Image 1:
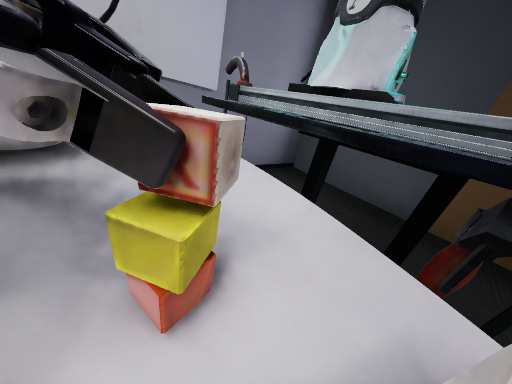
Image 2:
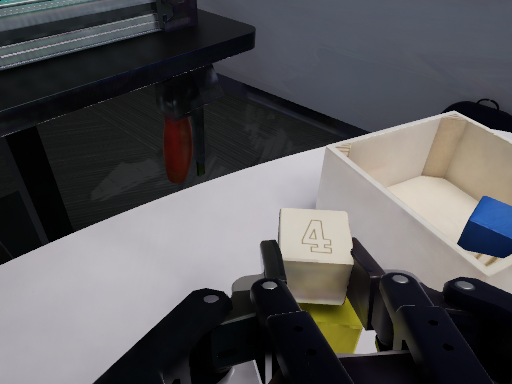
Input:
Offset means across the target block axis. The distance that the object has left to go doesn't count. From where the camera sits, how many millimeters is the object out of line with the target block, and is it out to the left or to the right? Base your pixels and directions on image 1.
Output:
9 mm, to the right

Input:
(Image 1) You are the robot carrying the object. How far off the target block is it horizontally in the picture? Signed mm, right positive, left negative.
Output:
+9 mm

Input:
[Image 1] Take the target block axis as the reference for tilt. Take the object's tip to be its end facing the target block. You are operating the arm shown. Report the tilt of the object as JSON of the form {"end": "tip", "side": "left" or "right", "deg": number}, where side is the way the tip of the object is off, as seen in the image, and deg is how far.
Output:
{"end": "tip", "side": "right", "deg": 2.1}

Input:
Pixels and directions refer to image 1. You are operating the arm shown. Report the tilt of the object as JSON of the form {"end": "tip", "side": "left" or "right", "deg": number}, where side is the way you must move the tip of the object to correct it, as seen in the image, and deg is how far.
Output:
{"end": "tip", "side": "left", "deg": 2.1}

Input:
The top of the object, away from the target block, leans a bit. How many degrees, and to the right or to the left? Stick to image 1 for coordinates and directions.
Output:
2.1° to the left

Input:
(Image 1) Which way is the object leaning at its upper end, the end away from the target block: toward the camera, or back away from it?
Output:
Back away from it

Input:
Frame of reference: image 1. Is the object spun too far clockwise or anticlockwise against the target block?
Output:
anticlockwise

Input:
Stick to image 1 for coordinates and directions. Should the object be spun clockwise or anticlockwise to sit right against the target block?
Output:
clockwise

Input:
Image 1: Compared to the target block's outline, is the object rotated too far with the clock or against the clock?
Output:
against

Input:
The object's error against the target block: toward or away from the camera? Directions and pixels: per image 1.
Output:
Away

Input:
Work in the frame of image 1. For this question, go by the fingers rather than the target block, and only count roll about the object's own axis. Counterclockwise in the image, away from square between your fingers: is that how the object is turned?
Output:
No
